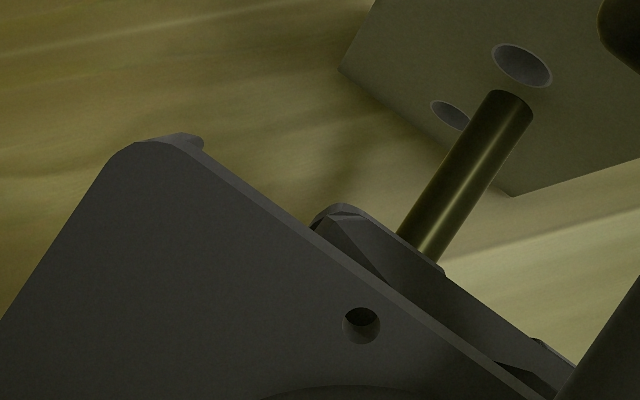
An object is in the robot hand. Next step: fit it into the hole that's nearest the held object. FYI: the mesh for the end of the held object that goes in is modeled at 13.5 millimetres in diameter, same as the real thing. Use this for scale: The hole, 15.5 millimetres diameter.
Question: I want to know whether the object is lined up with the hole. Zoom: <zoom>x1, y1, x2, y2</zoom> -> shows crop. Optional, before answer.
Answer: <zoom>360, 20, 640, 300</zoom>
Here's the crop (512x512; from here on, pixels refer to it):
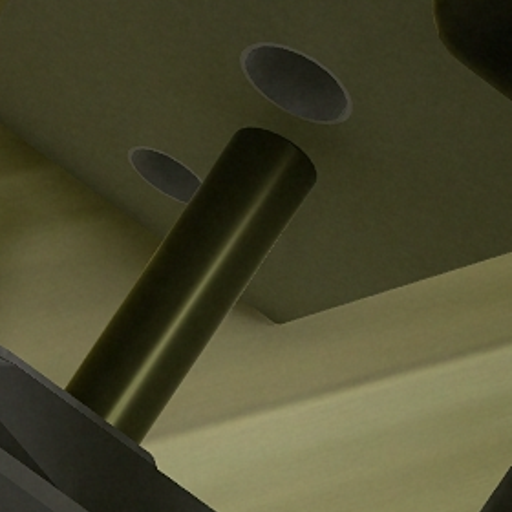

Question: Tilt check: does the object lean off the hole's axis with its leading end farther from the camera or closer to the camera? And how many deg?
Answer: 1° farther

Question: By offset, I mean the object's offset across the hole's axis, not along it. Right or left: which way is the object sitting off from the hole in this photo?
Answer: right

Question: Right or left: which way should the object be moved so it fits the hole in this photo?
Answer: left

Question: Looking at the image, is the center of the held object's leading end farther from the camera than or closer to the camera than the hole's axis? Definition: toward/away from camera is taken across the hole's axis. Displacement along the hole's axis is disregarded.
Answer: Farther

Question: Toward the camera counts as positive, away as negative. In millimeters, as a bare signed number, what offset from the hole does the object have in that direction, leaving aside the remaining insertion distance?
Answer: -9

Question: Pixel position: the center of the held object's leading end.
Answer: [276, 155]

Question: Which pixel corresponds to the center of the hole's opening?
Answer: [295, 84]

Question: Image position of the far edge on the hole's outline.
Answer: [280, 106]

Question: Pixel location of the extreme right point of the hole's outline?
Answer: [344, 114]

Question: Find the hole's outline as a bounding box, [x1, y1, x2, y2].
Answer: [245, 46, 346, 121]

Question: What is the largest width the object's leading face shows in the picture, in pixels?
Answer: 95

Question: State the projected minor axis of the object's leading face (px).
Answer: 43

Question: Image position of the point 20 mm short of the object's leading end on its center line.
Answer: [205, 265]

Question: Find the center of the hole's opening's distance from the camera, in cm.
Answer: 19.3 cm

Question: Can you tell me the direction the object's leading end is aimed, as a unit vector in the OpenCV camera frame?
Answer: [0.56, -0.80, 0.21]

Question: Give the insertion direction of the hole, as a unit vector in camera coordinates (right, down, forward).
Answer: [0.57, -0.80, 0.19]

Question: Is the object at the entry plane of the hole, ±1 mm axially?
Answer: No

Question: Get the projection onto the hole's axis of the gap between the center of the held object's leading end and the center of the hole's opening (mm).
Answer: 6

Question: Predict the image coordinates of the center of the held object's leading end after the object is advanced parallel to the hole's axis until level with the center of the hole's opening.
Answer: [299, 120]

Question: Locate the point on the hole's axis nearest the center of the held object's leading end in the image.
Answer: [271, 119]
